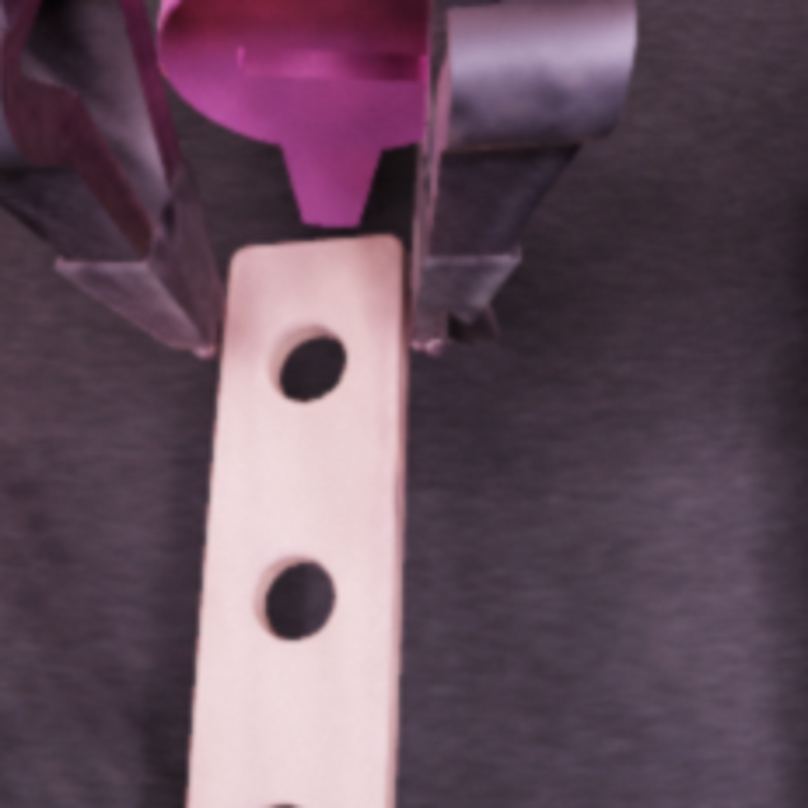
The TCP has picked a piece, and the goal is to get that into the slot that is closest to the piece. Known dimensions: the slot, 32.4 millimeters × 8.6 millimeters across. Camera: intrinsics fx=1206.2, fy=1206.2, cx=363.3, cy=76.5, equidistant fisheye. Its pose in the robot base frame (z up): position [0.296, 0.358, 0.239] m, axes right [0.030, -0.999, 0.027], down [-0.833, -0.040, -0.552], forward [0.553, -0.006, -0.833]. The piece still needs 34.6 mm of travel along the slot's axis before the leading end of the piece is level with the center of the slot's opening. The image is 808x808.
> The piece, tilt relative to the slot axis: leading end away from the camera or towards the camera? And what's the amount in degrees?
0 degrees
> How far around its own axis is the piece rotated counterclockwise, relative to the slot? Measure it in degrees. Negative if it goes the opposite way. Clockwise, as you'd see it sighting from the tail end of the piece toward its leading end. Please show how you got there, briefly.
Across its leading end, its midline runs from x=240, y=253 to x=403, y=238
Matched to the slot, that would run from x=234, y=242 to x=406, y=250
So it's rolled about 18° counterclockwise
=> 18
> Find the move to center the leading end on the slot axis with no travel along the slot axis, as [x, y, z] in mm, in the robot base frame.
[0.0, -0.3, 1.1]
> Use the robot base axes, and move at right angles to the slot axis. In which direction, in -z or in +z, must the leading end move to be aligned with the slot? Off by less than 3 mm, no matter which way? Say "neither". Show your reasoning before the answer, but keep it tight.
Move right ≈ 0.2 mm, along [0.00, -1.00, -0.03]
Move away from the camera ≈ -1.1 mm, along [0.00, 0.03, -1.00]
z: 0.2 × -0.03 + -1.1 × -1.0 = 1.1 mm
=> neither
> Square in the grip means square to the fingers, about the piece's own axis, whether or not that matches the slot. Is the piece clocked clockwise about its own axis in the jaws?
No
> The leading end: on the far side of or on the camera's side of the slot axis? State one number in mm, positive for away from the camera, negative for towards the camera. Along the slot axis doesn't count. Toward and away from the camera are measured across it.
1.1
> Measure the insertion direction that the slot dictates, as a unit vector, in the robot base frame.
[1.00, 0.00, 0.00]
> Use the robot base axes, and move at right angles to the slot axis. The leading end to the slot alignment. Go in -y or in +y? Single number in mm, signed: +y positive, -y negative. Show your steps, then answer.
Move right ≈ 0.2 mm, along [0.00, -1.00, -0.03]
Move away from the camera ≈ -1.1 mm, along [0.00, 0.03, -1.00]
y: 0.2 × -1.0 + -1.1 × 0.03 = -0.2 mm
=> -0.2
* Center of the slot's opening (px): x=331, y=65
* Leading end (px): x=320, y=246
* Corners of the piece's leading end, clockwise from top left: x=234, y=247, x=399, y=230, x=408, y=244, x=245, y=260
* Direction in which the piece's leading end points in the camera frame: [0.04, -0.83, 0.56]
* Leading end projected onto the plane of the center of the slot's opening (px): x=329, y=68
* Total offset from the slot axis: 1.1 mm
